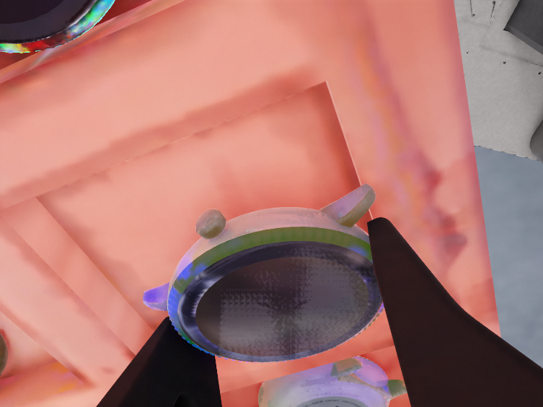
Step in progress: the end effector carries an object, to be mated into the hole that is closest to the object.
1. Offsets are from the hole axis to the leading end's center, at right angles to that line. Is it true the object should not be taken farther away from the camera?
No

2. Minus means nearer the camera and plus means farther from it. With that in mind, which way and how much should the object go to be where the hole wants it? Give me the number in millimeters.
+1.7 mm

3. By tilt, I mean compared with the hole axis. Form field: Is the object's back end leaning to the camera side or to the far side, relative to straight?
The back end leans 7° to the far side.

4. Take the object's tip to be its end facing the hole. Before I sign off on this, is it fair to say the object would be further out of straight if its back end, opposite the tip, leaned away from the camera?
Yes

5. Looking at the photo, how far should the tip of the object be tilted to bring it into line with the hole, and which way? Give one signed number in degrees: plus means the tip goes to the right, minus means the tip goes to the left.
4°

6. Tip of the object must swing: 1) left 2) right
2

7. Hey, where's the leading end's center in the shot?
(276, 266)

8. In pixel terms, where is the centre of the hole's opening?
(216, 254)

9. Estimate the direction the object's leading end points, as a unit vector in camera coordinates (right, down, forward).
[-0.12, -0.69, 0.71]

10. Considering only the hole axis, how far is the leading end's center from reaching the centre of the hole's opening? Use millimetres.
5.6 mm

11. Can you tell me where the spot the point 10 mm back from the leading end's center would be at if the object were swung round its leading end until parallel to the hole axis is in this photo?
(279, 303)

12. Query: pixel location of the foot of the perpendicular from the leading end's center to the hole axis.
(215, 273)

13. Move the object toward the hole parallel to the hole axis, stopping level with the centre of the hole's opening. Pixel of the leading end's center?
(274, 248)

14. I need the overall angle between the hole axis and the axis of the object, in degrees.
8
